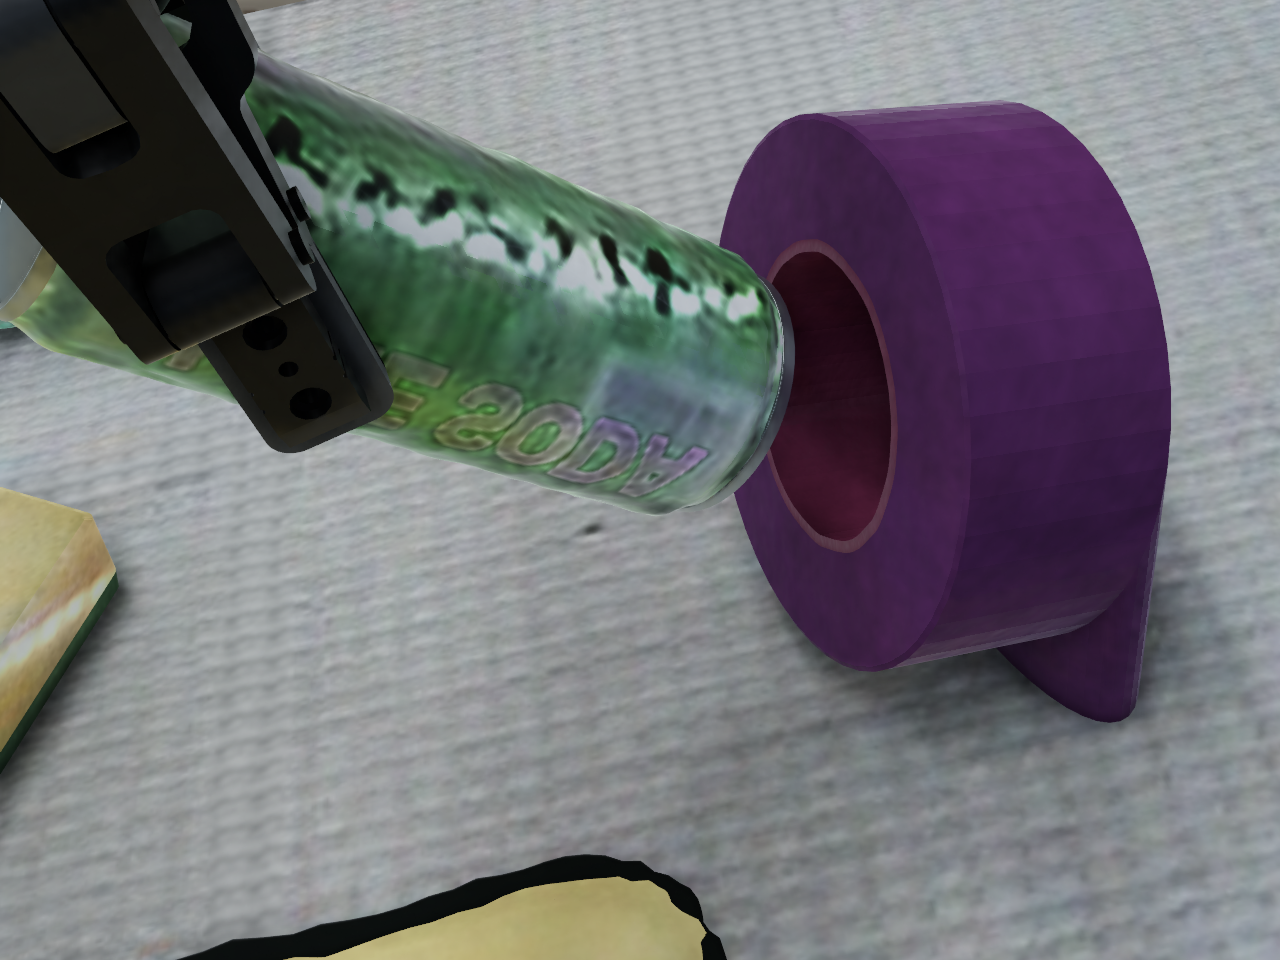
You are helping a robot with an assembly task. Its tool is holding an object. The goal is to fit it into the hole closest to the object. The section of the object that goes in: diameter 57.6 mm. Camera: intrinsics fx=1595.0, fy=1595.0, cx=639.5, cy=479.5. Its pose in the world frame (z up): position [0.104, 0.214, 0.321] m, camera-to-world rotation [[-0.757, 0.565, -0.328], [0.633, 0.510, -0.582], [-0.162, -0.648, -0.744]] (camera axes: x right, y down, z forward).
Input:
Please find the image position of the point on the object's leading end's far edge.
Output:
(634, 387)

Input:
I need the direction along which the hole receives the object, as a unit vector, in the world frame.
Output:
[-0.89, 0.33, -0.30]

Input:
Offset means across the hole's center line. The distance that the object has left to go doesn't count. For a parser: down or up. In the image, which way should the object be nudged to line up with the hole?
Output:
down

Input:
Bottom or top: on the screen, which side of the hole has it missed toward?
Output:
top

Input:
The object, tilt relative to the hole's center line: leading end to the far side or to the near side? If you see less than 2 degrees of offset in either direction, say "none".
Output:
far side

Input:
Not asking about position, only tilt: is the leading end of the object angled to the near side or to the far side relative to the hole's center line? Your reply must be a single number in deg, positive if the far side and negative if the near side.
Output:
19

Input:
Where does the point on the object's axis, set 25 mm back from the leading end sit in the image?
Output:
(613, 357)

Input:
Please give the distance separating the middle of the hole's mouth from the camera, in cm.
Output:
34.3 cm

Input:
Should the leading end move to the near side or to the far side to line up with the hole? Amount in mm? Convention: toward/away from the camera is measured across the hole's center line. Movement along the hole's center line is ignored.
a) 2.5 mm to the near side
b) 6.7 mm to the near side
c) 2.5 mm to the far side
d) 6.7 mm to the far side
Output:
c

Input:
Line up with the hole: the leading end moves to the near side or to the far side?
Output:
far side

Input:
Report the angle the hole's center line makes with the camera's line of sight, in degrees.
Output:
64 degrees

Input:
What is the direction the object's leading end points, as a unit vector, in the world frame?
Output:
[-0.65, 0.27, -0.71]

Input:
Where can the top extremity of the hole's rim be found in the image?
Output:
(800, 251)

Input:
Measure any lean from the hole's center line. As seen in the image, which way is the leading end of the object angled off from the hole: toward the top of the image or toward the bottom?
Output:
bottom

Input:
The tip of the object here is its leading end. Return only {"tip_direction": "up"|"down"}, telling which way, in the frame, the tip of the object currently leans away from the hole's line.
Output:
{"tip_direction": "down"}

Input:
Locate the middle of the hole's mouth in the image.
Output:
(818, 397)

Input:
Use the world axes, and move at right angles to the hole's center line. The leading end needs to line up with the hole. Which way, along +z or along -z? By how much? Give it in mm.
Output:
-z, 4.8 mm

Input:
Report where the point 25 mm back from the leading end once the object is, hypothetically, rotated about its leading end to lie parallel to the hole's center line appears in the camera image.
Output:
(594, 405)

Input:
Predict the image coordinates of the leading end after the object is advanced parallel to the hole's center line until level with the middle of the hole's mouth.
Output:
(821, 375)

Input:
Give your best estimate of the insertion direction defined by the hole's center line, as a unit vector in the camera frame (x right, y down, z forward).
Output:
[0.93, -0.14, 0.33]

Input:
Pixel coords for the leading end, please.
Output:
(708, 390)

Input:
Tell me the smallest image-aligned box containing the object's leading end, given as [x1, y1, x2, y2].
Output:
[629, 270, 795, 512]
